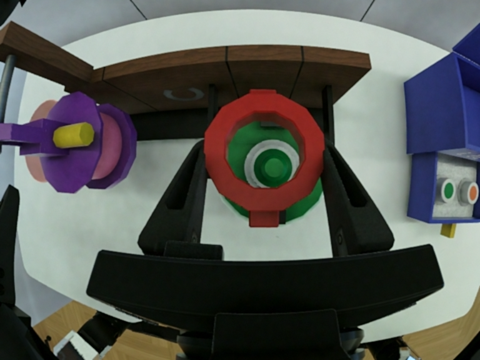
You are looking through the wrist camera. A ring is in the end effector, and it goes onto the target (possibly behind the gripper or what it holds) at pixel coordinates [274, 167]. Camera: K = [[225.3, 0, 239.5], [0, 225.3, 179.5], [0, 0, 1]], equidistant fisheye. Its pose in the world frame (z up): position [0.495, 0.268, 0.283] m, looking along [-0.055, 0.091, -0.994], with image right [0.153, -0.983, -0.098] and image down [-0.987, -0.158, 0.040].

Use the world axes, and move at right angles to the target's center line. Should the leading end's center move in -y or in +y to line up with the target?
-y
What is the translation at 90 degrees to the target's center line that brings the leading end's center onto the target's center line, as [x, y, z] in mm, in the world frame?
[-5.2, -9.1, 0.0]
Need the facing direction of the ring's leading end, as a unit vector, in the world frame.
[-0.18, 0.03, -0.98]
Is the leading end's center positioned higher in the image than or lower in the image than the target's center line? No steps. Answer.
higher
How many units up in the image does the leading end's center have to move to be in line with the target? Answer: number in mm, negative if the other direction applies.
-6.6
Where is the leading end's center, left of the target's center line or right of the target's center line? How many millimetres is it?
left, 8.2 mm
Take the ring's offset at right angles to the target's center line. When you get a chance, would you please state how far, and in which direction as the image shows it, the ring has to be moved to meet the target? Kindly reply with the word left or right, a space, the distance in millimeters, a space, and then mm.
right 8.2 mm
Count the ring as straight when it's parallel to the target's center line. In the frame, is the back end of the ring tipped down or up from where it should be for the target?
up
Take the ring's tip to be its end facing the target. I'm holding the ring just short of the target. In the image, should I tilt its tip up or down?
Up
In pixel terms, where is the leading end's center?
(263, 154)
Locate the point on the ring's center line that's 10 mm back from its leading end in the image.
(264, 150)
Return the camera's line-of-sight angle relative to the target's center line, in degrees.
3.2°
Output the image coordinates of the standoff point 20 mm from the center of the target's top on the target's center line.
(276, 167)
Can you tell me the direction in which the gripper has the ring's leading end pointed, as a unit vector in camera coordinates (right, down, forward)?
[0.04, 0.13, 0.99]
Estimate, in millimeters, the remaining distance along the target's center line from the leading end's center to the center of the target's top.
Can't tell exactly when looking along the axis: roughly 35 to 52 mm. A look from the side would settle it.
